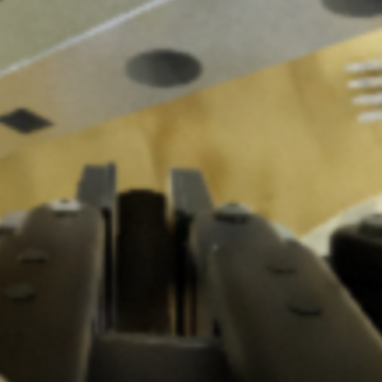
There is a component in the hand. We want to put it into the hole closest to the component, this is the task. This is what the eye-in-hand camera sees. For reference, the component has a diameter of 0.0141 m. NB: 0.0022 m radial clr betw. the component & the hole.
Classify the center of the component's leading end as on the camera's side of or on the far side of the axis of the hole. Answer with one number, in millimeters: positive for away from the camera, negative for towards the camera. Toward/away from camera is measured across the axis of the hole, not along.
2.6

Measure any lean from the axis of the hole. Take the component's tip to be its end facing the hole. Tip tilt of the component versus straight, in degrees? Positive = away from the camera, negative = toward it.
+12.4°

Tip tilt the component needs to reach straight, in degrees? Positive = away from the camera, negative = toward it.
-12.4°
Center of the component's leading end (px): (142, 202)
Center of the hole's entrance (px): (162, 69)
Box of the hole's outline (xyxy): [124, 49, 202, 87]
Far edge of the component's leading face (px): (142, 218)
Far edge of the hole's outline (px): (162, 87)
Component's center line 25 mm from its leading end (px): (140, 317)
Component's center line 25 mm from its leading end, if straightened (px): (139, 325)
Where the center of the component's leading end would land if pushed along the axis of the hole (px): (144, 74)
